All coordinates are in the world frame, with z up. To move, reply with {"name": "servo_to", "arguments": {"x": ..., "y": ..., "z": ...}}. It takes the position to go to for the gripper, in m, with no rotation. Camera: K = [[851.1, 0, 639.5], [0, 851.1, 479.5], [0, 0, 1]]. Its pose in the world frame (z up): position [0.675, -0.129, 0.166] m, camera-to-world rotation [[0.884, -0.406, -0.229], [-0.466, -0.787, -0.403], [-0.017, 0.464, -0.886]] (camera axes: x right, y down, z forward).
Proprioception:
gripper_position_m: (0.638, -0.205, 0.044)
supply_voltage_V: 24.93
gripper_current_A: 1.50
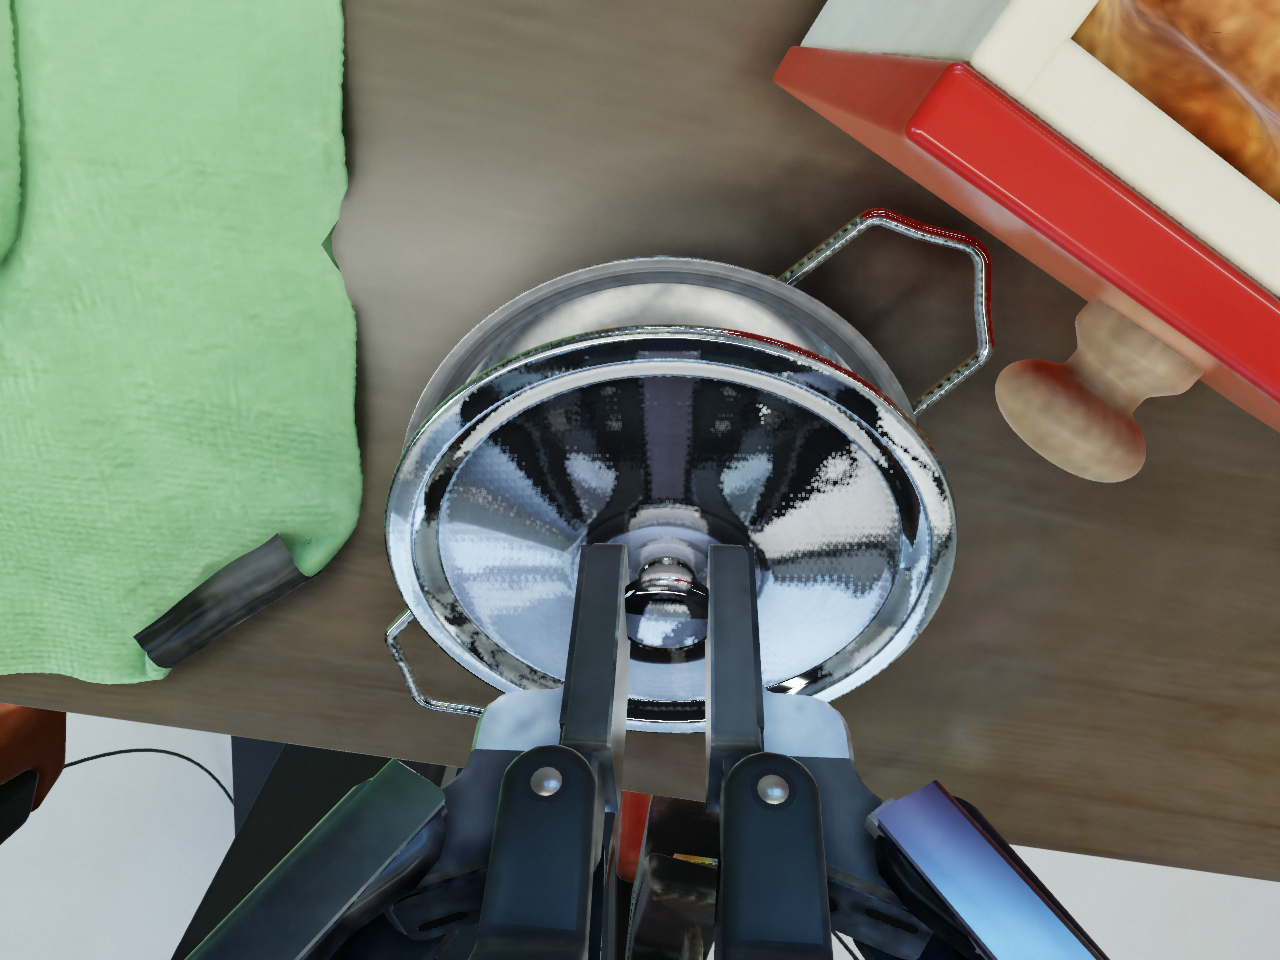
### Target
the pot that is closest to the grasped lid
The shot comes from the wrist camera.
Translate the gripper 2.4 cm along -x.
{"name": "servo_to", "arguments": {"x": 0.614, "y": -0.205, "z": 0.044}}
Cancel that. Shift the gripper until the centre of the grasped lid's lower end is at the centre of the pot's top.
{"name": "servo_to", "arguments": {"x": 0.638, "y": -0.203, "z": 0.032}}
